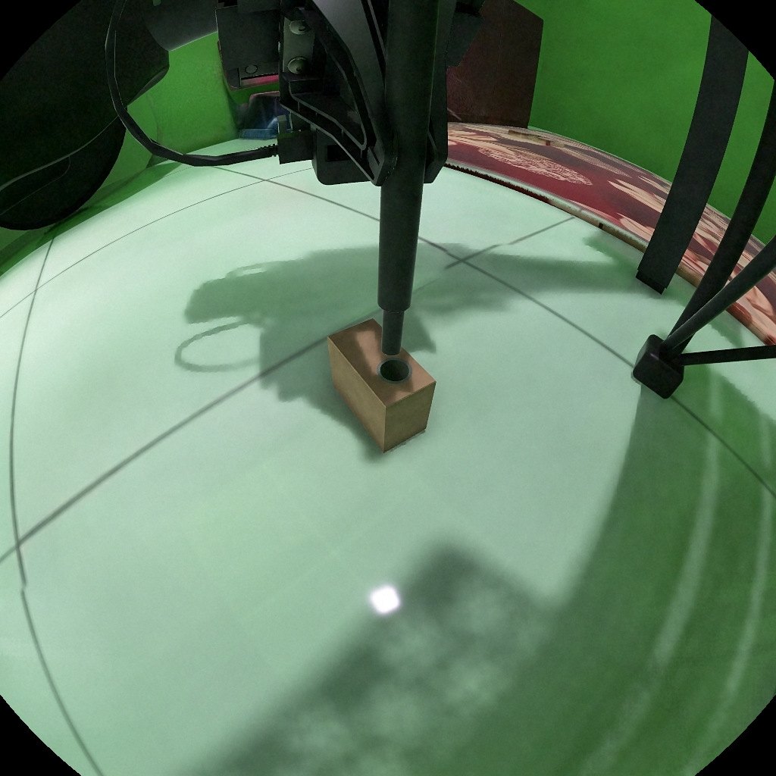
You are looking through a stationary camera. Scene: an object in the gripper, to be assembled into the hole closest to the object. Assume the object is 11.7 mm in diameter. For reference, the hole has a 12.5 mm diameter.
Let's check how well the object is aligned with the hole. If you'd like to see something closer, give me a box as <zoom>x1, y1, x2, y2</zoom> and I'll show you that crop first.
<zoom>320, 240, 520, 440</zoom>
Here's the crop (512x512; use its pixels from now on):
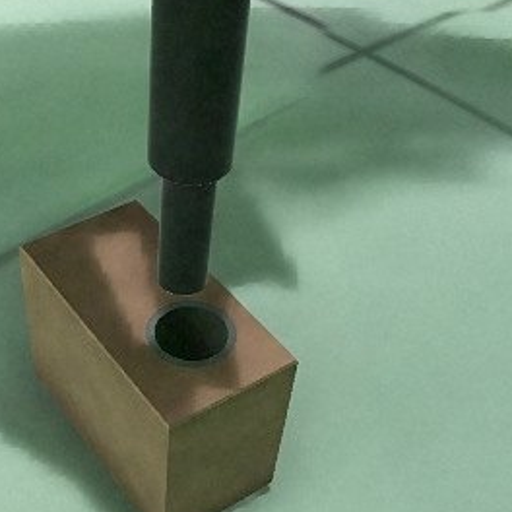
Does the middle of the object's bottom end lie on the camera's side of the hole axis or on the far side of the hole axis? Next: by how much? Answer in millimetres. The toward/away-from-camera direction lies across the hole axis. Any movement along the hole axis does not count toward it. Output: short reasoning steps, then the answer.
Lower end at [182, 281], hole at [191, 332]
Gap along the axis ≈ 15.6 mm
Pushed straight in, it lands at [178, 349]
Its miss has a component of 17.2 px towards the camera
Scale that way ≈ 4.4 px/mm
Offset = 17.2 / 4.4 = 3.9 mm
Answer: camera's side, 3.9 mm
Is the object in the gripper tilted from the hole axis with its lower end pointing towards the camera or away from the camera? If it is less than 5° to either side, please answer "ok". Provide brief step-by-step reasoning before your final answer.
If it were straight, the object would be seen about 46° from end-on
It's seen about 46° from end-on
Its rear end leans 46 - 46 = 0°
Answer: ok
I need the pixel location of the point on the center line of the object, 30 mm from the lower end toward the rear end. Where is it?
[193, 116]
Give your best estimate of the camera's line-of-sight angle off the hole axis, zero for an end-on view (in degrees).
43°
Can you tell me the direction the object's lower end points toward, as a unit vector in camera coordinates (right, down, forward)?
[-0.04, 0.64, 0.77]
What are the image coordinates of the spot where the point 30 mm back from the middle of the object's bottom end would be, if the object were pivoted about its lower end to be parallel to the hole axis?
[191, 116]
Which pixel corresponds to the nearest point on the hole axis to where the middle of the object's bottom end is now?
[196, 264]
